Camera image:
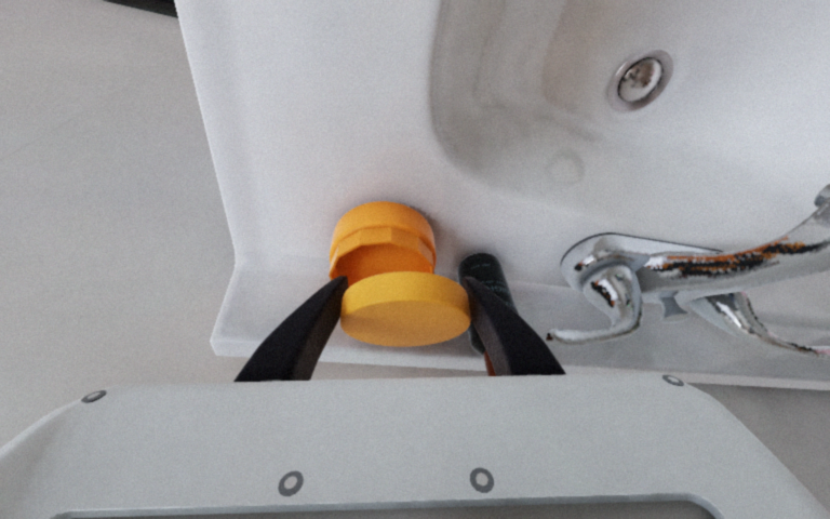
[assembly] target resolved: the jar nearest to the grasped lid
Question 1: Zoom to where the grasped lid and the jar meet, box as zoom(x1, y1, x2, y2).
zoom(240, 200, 510, 470)
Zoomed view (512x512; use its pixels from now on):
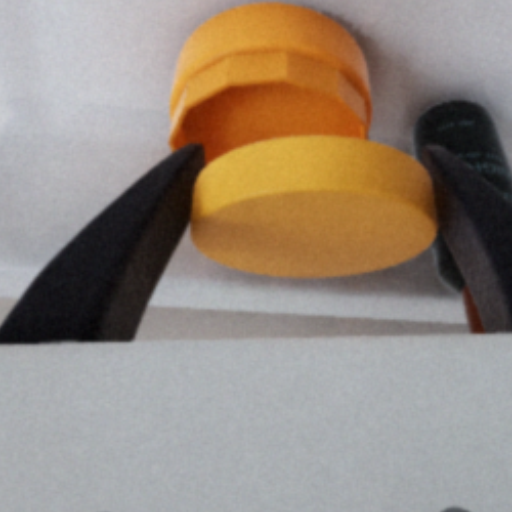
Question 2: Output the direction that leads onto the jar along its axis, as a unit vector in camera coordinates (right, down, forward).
[-0.05, -0.71, 0.70]
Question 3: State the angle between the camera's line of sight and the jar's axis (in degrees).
49
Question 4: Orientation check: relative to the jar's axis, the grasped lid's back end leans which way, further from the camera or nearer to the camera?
further
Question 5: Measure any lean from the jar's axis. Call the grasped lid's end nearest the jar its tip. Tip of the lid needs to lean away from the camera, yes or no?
Yes
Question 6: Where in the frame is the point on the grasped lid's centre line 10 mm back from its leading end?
(314, 222)
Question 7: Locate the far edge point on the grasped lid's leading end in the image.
(311, 235)
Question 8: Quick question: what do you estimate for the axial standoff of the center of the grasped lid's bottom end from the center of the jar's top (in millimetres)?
17.1
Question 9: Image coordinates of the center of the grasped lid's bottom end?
(313, 192)
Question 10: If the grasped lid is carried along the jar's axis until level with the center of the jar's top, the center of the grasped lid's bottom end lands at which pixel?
(312, 151)
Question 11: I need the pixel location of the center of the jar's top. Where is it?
(271, 152)
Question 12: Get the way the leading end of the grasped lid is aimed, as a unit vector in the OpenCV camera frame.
[-0.03, -0.84, 0.54]
